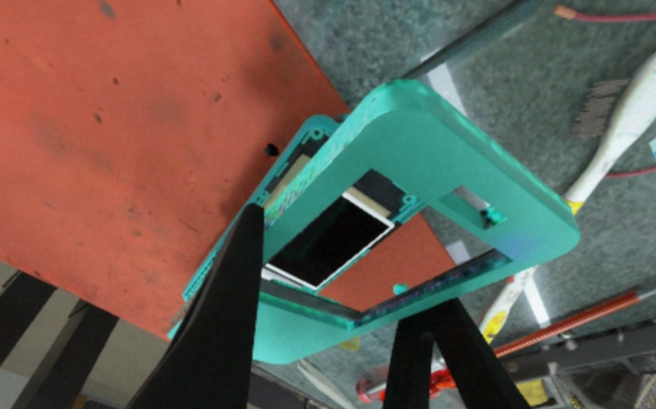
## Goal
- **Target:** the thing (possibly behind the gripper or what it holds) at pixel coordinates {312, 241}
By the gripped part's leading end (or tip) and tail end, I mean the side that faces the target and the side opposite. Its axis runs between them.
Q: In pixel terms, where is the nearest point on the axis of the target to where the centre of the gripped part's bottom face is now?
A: (304,317)
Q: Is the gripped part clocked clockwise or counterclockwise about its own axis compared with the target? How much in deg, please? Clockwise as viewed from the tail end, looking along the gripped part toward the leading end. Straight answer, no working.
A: 2° counterclockwise
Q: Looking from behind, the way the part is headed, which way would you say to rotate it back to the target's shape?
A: Clockwise.
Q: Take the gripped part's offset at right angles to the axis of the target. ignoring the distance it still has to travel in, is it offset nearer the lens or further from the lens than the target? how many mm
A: nearer the lens, 19.3 mm
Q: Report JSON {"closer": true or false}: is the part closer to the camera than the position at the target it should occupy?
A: {"closer": true}
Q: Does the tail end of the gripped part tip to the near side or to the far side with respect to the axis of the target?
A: Far side
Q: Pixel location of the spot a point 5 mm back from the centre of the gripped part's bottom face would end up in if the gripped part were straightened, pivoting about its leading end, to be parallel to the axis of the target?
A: (302,295)
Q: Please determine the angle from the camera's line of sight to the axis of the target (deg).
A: 45
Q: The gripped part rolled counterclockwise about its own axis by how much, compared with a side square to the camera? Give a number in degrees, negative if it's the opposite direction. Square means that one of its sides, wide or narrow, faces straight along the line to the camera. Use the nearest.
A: -28
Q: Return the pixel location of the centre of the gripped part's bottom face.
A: (304,281)
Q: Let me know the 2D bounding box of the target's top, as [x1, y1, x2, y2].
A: [239, 169, 395, 291]
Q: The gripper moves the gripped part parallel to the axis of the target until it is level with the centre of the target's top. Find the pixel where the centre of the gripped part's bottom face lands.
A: (313,204)
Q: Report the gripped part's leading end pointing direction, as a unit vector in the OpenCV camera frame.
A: [0.06, -0.85, 0.52]
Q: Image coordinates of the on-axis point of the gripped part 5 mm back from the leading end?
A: (302,296)
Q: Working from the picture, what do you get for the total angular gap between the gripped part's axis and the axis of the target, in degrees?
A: 11
